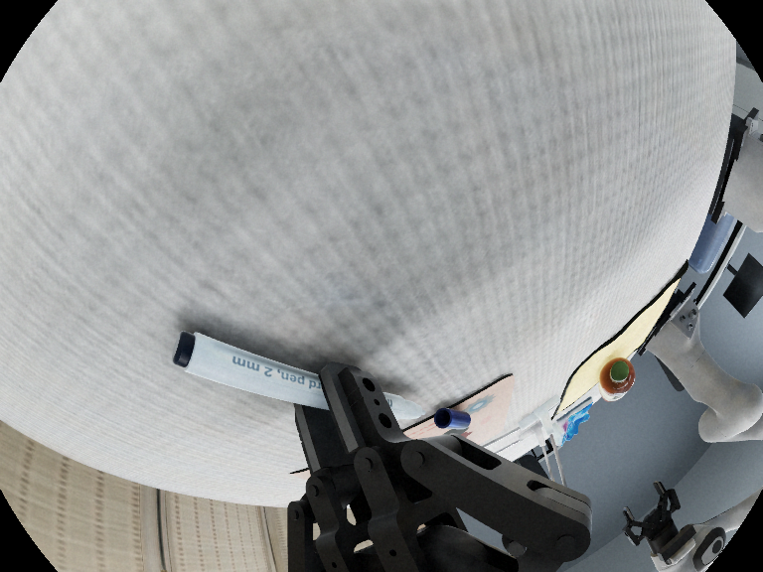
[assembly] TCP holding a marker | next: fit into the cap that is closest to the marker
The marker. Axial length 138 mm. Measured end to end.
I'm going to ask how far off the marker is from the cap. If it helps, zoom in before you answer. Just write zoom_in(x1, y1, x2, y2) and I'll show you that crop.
zoom_in(390, 350, 500, 460)
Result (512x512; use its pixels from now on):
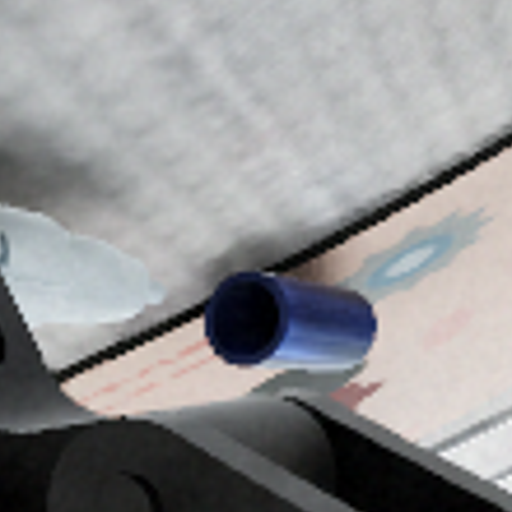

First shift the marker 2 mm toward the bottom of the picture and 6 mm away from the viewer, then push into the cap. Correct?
Yes. It's already straight, so go ahead.
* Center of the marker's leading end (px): (156, 292)
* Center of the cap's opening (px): (245, 318)
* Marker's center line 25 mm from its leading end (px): (34, 272)
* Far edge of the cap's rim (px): (212, 314)
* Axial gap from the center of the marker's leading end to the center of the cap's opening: 32 mm
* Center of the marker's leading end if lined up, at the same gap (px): (118, 302)
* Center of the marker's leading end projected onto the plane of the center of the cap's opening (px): (279, 309)
